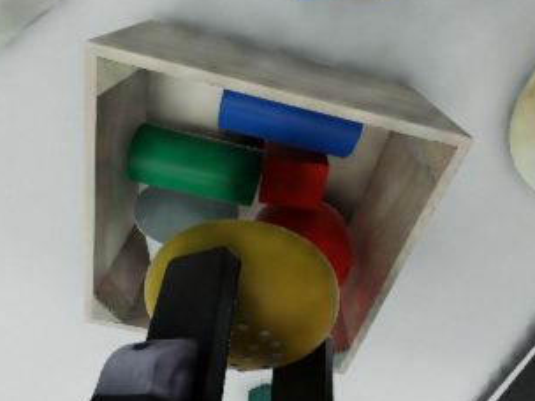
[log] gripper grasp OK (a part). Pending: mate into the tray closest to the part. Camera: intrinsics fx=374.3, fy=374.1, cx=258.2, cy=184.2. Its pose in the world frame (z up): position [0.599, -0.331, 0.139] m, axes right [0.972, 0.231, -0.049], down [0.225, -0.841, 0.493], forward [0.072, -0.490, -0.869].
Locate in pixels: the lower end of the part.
[243, 284]

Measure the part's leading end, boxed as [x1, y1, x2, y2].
[153, 216, 335, 334]

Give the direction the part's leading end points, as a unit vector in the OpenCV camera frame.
[0.07, -0.61, 0.79]

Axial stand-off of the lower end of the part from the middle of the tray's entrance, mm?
19.8 mm

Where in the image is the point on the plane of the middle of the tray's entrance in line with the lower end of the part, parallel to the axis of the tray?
[247, 248]

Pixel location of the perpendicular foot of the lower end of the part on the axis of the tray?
[241, 283]

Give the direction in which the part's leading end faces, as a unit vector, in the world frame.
[-0.01, 0.14, -0.99]

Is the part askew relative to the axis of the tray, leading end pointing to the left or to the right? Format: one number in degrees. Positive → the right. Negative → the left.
0

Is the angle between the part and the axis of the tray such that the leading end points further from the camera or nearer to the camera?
nearer

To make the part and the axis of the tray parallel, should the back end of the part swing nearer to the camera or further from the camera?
nearer

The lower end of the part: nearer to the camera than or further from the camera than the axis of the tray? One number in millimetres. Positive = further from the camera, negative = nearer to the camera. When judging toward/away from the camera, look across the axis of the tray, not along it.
0.3

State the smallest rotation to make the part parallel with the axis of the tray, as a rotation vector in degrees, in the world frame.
[-8, -1, 0]

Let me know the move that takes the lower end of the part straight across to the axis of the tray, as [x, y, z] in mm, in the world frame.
[-0.8, 0.2, 0.0]

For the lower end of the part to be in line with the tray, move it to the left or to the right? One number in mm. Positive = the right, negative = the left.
-0.8

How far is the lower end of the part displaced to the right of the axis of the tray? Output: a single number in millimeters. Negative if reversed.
0.8

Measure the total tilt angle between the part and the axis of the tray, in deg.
8°
